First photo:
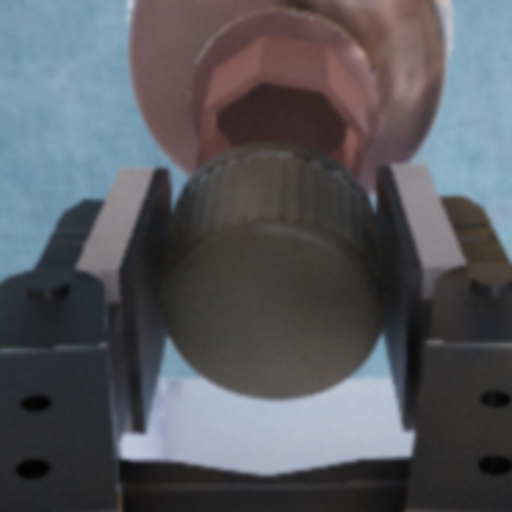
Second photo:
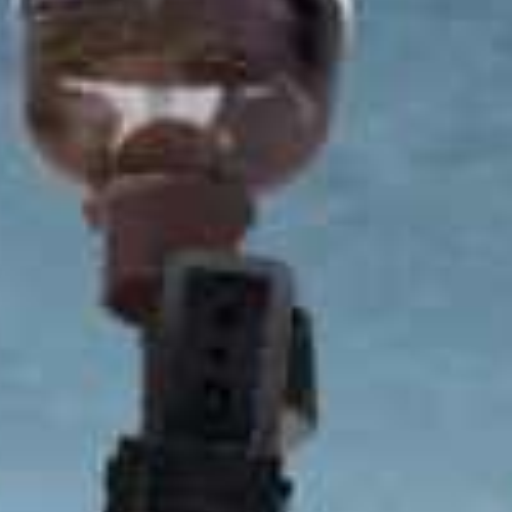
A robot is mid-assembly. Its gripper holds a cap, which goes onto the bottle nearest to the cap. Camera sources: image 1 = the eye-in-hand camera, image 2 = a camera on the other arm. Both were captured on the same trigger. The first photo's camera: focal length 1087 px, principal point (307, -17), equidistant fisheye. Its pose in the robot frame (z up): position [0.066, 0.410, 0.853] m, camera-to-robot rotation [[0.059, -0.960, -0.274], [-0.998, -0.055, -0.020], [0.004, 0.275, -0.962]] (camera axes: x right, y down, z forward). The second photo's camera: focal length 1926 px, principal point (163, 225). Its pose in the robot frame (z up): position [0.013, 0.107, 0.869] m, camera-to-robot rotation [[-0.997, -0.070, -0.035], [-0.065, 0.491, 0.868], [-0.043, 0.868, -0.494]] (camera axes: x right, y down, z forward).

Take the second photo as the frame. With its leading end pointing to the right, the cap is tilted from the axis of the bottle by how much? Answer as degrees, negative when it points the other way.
-4

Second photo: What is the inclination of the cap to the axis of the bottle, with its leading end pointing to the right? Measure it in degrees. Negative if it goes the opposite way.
-4

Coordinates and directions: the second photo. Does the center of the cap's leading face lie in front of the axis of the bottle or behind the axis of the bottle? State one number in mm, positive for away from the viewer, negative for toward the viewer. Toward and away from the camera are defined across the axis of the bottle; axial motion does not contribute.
0.9

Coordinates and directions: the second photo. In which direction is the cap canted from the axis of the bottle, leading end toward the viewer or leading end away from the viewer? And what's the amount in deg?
away, 1°

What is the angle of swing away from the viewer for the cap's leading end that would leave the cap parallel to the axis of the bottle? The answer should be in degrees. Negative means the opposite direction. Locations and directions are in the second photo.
-1

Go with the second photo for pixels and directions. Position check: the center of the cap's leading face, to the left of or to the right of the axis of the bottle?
right

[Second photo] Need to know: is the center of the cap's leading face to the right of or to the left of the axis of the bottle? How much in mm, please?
right, 10.7 mm
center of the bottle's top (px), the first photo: (280, 153)
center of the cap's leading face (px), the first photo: (274, 235)
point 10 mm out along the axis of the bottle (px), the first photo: (279, 184)
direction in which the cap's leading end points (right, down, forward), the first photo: [-0.02, -0.35, 0.94]
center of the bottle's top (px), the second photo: (165, 302)
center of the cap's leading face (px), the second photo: (225, 331)
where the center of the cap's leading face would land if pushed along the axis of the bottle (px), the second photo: (226, 307)
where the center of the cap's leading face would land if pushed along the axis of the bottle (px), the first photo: (275, 219)

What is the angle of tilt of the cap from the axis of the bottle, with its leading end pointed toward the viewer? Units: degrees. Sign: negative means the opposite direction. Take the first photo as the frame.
4
